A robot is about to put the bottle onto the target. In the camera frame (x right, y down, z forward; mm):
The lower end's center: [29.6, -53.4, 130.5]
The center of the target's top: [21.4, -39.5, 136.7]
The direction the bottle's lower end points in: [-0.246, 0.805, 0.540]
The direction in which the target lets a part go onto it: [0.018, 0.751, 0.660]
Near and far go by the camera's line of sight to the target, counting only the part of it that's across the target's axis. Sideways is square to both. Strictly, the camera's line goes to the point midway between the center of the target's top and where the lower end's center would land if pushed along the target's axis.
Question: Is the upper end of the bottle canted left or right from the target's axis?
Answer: right
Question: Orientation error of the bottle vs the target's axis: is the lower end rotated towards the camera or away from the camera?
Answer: towards
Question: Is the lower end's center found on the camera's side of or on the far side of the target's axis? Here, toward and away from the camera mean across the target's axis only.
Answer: far side
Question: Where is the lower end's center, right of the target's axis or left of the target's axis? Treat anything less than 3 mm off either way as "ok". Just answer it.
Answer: right
